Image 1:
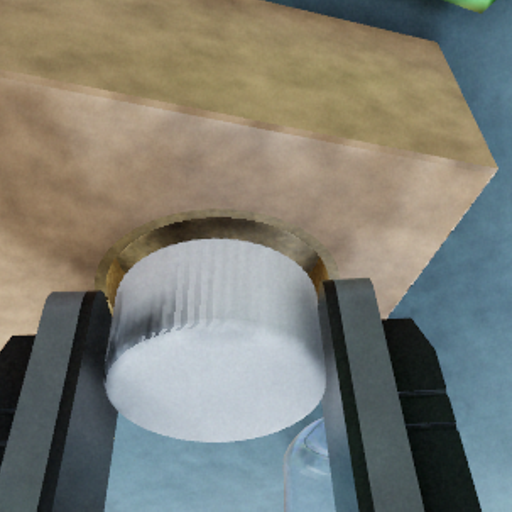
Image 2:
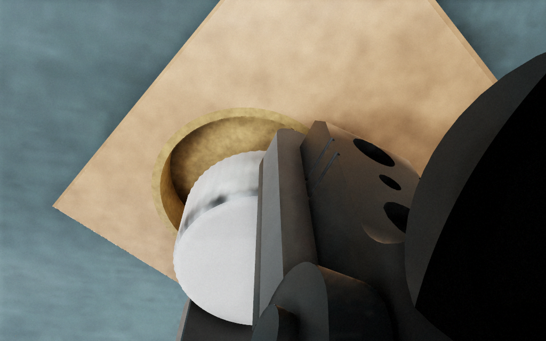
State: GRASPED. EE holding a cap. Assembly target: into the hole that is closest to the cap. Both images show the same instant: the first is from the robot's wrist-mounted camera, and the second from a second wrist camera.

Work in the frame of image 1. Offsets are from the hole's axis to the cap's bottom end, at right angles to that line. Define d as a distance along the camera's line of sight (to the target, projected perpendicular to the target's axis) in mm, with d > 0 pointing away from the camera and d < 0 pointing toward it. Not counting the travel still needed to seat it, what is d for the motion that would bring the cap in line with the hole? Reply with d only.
3.7
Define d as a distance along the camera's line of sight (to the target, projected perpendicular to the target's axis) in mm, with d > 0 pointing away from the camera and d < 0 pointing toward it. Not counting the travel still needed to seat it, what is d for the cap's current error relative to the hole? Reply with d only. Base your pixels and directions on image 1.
-3.7
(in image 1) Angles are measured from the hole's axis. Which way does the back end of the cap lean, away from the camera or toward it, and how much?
Toward the camera, 2 degrees.
